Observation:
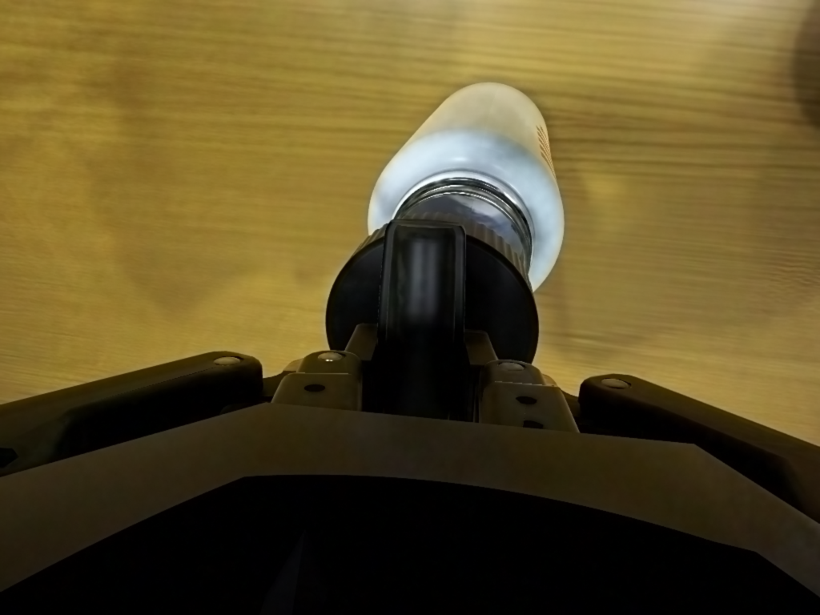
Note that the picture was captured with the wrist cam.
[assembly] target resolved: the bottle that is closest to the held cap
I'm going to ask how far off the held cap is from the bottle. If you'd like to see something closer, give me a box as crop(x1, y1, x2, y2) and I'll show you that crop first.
crop(240, 70, 700, 530)
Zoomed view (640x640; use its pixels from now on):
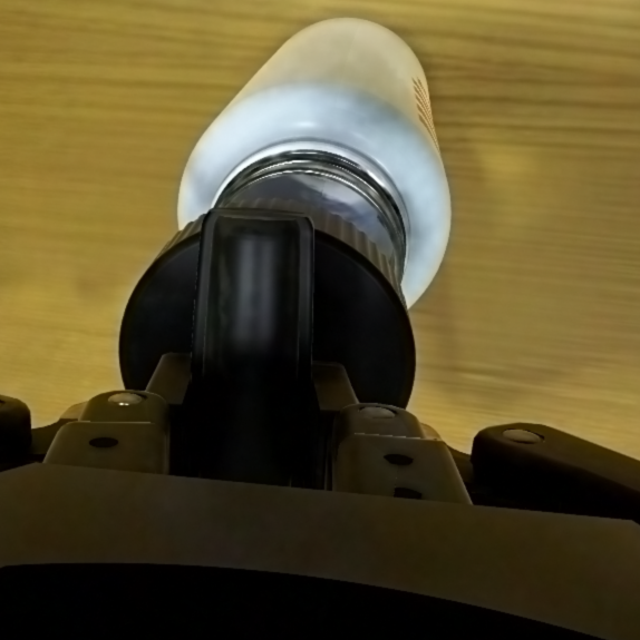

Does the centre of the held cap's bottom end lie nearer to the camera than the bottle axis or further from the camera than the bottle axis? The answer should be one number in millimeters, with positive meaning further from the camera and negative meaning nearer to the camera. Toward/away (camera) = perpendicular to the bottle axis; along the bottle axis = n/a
3.2

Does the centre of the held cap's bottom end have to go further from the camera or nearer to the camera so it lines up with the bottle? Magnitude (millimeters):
Nearer, 3.2 mm

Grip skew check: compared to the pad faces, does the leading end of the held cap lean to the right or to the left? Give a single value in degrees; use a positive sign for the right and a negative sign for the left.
4

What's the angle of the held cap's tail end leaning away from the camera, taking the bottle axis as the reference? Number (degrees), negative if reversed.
-5

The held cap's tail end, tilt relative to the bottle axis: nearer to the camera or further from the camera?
Nearer

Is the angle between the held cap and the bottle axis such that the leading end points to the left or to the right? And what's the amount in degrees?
Left, 2°

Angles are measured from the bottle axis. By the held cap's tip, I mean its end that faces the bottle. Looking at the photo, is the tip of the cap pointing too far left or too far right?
It's pointing too far left.

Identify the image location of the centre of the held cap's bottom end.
(271, 329)

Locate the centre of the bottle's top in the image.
(299, 266)

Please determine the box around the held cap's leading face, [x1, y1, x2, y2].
[140, 197, 407, 444]

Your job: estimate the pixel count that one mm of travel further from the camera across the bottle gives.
3.2

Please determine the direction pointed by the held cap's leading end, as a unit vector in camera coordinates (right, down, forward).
[0.11, -0.38, 0.92]

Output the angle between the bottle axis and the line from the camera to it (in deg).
23°

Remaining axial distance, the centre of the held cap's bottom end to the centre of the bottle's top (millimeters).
36.4 mm

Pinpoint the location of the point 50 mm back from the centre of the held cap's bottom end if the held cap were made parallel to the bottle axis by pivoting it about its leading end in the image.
(236, 441)

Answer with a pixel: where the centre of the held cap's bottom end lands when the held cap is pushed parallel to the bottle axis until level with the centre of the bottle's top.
(288, 273)
